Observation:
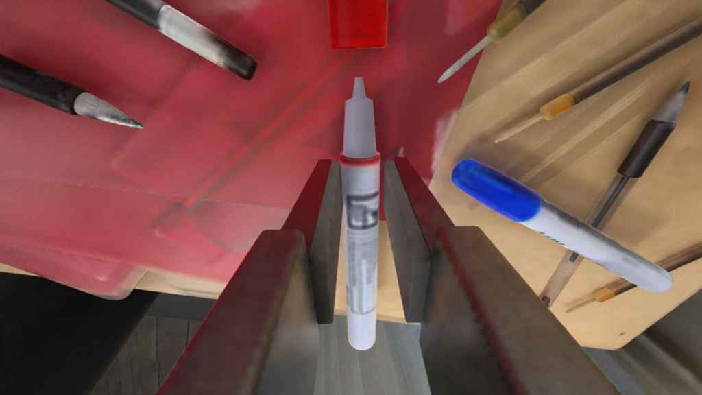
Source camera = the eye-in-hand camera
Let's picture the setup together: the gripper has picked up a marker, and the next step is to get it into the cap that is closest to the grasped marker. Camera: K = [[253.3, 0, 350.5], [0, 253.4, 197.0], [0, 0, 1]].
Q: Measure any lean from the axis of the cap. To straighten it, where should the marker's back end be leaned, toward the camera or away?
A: It should be leaned away from the camera.
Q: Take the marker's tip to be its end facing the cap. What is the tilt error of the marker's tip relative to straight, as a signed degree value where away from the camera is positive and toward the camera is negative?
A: +5°
